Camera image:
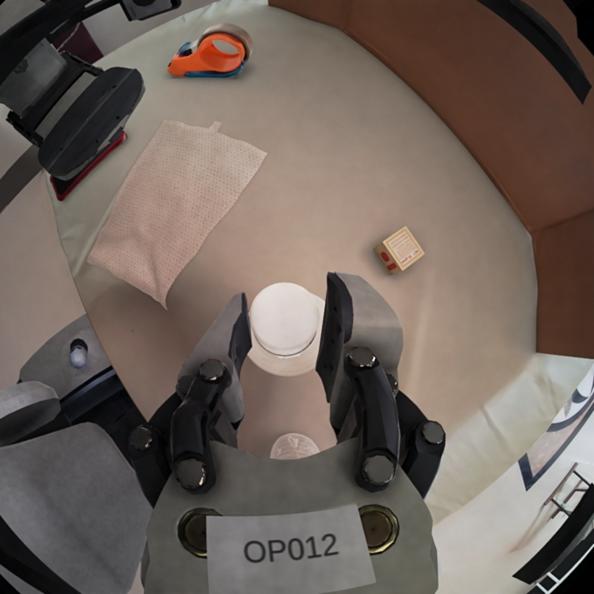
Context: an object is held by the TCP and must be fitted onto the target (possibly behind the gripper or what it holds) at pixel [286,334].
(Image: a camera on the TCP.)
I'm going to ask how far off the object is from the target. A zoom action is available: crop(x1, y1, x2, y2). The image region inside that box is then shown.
crop(240, 270, 360, 390)
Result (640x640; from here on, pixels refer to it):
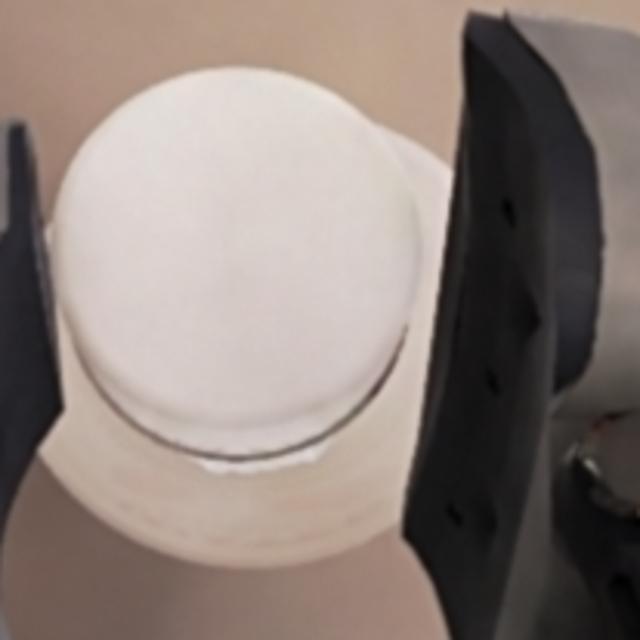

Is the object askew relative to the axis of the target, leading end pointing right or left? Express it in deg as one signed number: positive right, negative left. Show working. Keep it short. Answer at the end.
Leading end at (238, 292)
20 mm back along its center line: (233, 240)
If it were straight, that would be at (238, 297)
The difference has a component of 5.3 px left
At about 12.4 px/mm, that's 5.3 / 12.4 = 0.4 mm
Its tail end leans asin(0.4 / 20) = 1° that way, so its leading end points right
So: +1

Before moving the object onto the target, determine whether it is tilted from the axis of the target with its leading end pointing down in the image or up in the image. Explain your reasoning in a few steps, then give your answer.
Leading end at (238, 292)
20 mm back along its center line: (233, 240)
If it were straight, that would be at (238, 297)
The difference has a component of 57.6 px up in the image
At about 12.39 px/mm, that's 57.6 / 12.39 = 4.6 mm
Its tail end leans asin(4.6 / 20) = 13° that way, so its leading end points down in the image
So: down

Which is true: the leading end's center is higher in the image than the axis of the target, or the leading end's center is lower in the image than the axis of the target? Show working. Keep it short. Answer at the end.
Leading end at (238, 292), target at (248, 344)
Gap along the axis ≈ 6.5 mm
Pushed straight on, it lands at (238, 290)
Its miss has a component of 53.3 px up in the image
Scale that way ≈ 10.2 px/mm
Offset = 53.3 / 10.2 = 5.2 mm
So: higher

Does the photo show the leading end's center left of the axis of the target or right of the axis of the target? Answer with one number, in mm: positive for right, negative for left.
-1.0

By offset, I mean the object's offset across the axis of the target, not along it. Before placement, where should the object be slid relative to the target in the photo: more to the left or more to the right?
It should be slid more to the right.

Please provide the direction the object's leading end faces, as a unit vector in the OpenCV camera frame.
[-0.02, 0.30, 0.95]
